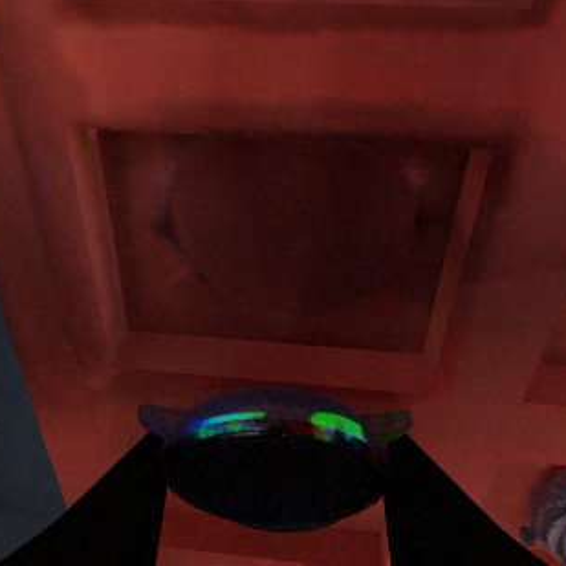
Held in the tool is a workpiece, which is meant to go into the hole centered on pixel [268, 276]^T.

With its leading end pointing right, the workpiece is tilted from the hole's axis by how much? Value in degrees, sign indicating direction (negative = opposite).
-4.4
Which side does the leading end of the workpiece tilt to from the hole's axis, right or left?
left
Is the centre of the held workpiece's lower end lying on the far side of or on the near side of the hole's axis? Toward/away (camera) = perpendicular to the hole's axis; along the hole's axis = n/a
far side
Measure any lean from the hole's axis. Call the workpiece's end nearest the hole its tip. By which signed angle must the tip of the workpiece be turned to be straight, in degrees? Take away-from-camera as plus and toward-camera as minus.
+9.2°
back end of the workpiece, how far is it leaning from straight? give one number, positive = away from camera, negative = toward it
+9.2°
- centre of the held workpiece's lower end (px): [275, 431]
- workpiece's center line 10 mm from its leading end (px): [273, 481]
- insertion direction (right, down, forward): [0.11, -0.55, 0.83]
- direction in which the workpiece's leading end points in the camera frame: [0.05, -0.69, 0.73]
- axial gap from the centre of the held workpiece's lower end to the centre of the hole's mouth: 0.0108 m
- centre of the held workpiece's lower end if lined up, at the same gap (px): [261, 315]
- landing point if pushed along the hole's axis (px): [280, 389]
